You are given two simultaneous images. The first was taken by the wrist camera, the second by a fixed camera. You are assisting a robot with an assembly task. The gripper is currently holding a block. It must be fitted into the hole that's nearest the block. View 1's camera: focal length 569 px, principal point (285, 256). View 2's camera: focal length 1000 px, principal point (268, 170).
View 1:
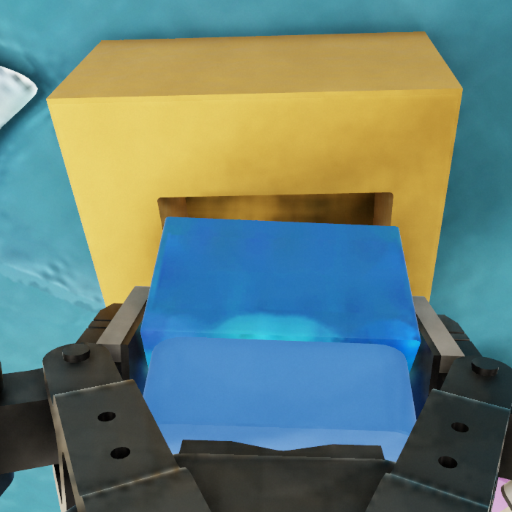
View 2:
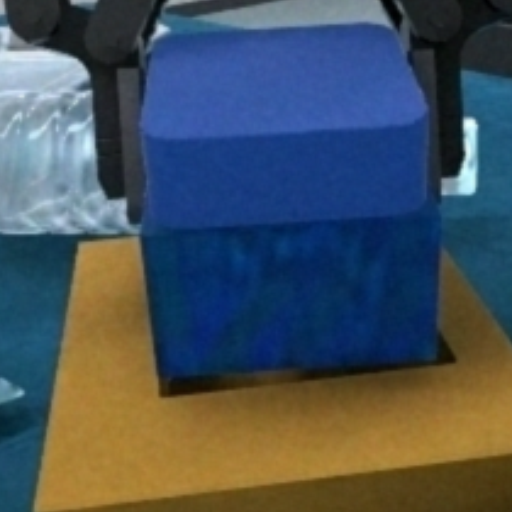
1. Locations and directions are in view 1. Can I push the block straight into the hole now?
Not yet. Swing the block's back end 10 degrees nearer to the camera, pivoting on its leading end. Roll it 5 degrees anticlockwise, as seen from its back end. Then slide it straight in.
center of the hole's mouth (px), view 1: (279, 287)
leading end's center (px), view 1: (278, 297)
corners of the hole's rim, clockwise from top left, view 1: (156, 197), (394, 192), (378, 360), (187, 362)
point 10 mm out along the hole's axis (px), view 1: (278, 308)
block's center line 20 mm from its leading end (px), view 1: (277, 352)
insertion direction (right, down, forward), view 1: [0.01, -0.59, 0.81]
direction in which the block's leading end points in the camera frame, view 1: [0.01, -0.72, 0.70]
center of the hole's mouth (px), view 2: (290, 312)
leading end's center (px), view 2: (288, 287)
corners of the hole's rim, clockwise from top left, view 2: (156, 271), (390, 246), (458, 363), (159, 398)
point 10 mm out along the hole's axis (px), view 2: (288, 275)
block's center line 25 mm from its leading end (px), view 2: (284, 200)
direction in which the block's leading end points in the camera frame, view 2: [0.05, 0.88, 0.48]
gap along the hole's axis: 6.4 mm
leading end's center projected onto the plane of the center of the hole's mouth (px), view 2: (290, 310)
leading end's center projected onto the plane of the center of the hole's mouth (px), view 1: (279, 284)
